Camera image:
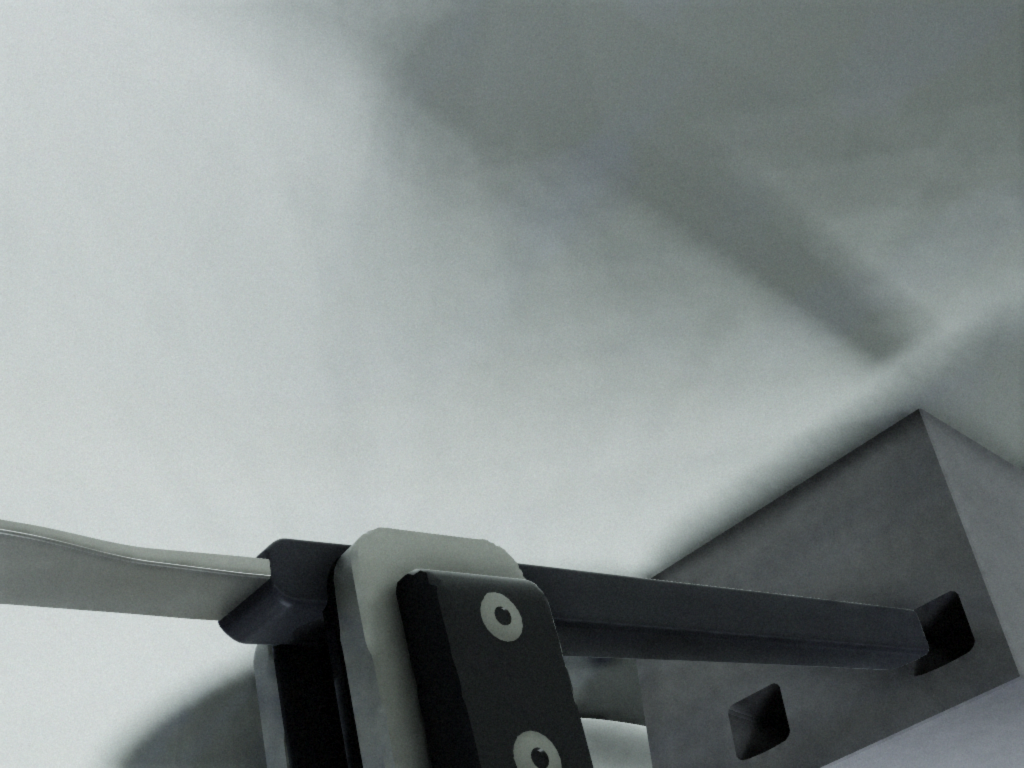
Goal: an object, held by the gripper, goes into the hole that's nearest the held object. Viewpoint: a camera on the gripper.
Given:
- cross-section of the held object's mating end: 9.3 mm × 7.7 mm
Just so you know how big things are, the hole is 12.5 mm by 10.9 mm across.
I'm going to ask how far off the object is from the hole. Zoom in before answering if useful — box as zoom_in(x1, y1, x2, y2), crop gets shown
zoom_in(744, 460, 1024, 740)
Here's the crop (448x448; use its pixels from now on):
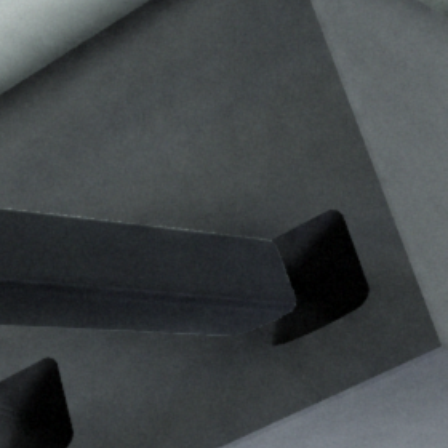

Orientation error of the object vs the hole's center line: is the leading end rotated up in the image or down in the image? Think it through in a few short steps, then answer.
Leading end at (254, 288)
30 mm back along its center line: (59, 273)
If it were straight, that would be at (57, 202)
The difference has a component of 62.8 px down in the image
At about 11.14 px/mm, that's 62.8 / 11.14 = 5.6 mm
Its back end leans asin(5.6 / 30) = 11° that way, so its leading end points up in the image
Answer: up

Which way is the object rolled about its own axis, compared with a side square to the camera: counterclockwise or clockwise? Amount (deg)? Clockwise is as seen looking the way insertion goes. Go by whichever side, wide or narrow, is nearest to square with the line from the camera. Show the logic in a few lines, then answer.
Across its leading end, its midline runs from (240, 252) to (267, 326)
Square to the camera, that would run from (254, 249) to (253, 328)
So it's rolled about 25° counterclockwise
Answer: counterclockwise, 25°

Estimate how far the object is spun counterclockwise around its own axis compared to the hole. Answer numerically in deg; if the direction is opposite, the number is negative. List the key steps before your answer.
Across its leading end, its midline runs from (240, 252) to (267, 326)
Matched to the hole, that would run from (238, 253) to (269, 325)
So it's rolled about 4° clockwise
Answer: -4

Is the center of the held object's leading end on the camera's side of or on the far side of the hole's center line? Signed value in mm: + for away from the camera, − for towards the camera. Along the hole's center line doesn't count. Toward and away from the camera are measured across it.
0.2

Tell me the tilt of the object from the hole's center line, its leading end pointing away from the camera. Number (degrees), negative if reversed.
6

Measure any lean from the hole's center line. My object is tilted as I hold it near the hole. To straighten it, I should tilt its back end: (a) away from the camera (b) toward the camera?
a
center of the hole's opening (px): (303, 279)
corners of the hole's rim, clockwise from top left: (238, 257), (339, 204), (374, 302), (268, 353)
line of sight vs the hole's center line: 36°
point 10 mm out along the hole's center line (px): (244, 252)
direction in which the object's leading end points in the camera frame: [0.78, 0.18, 0.60]
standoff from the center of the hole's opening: 6.3 mm
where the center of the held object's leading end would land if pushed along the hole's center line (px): (291, 305)
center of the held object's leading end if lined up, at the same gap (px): (267, 262)
